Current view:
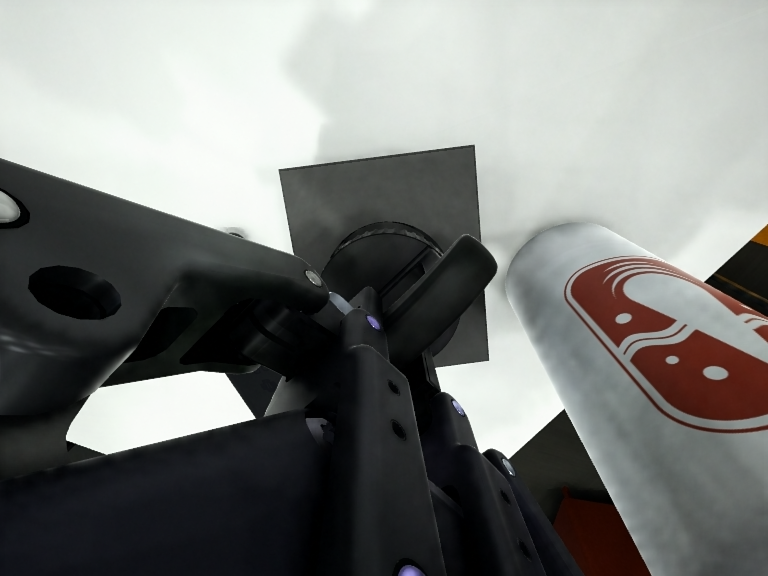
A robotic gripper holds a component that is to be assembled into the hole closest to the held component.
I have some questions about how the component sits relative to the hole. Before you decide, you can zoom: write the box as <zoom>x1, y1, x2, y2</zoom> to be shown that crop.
<zoom>280, 160, 550, 430</zoom>
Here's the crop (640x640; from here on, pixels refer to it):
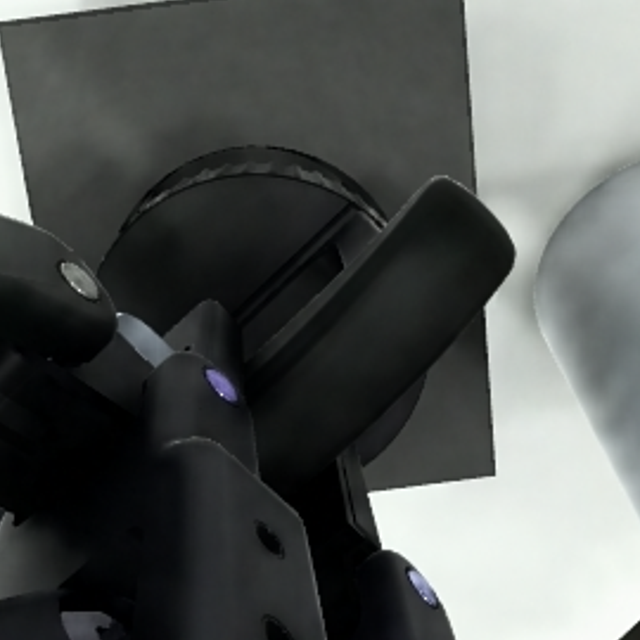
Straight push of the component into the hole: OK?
Not yet. Tilt the component's tail end 4.5° right and 6.7° up in the image, pivoting on its leading end. Then push it straight in.
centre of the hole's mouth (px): x=257, y=301
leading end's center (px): x=258, y=313
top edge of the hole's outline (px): x=257, y=145
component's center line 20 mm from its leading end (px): x=255, y=344
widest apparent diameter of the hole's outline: 305 px
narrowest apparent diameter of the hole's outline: 298 px
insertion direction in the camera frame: [-0.03, -0.19, 0.98]
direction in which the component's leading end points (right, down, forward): [0.05, -0.30, 0.95]
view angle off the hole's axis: 10.9°
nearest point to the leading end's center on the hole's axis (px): x=259, y=309
